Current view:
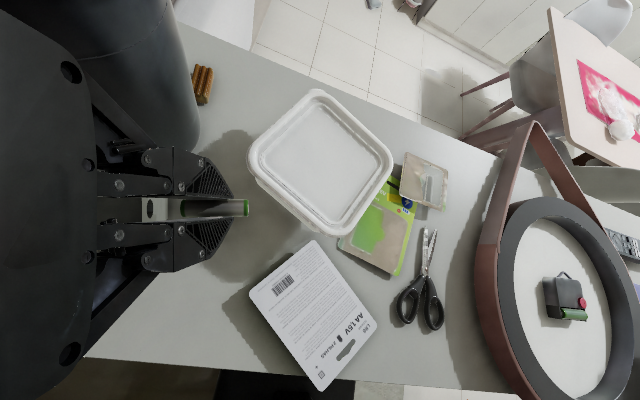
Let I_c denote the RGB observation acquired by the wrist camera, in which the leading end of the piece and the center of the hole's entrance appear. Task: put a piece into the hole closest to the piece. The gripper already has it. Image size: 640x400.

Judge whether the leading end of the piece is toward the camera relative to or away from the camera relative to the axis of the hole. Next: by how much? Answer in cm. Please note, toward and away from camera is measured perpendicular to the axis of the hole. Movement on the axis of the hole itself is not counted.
Can't tell exactly from this view: probably between 0.9 cm toward and 0.1 cm away. I'd look again from closer, or from another side.
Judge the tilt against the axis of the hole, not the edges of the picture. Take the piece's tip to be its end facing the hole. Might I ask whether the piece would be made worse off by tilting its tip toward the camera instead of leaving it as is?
No
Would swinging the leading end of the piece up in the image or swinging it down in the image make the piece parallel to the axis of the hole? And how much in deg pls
0°
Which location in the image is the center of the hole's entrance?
[150, 208]
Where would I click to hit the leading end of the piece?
[180, 208]
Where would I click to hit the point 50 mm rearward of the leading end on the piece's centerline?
[248, 207]
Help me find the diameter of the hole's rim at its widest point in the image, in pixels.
19 px
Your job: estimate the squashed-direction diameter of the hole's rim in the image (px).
7 px
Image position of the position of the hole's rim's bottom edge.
[149, 218]
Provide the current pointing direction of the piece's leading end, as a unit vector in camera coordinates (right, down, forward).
[-0.97, 0.00, -0.26]
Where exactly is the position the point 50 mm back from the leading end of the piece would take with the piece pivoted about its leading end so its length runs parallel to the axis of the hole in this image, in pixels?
[248, 208]
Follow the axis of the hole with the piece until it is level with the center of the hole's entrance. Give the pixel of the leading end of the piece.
[147, 208]
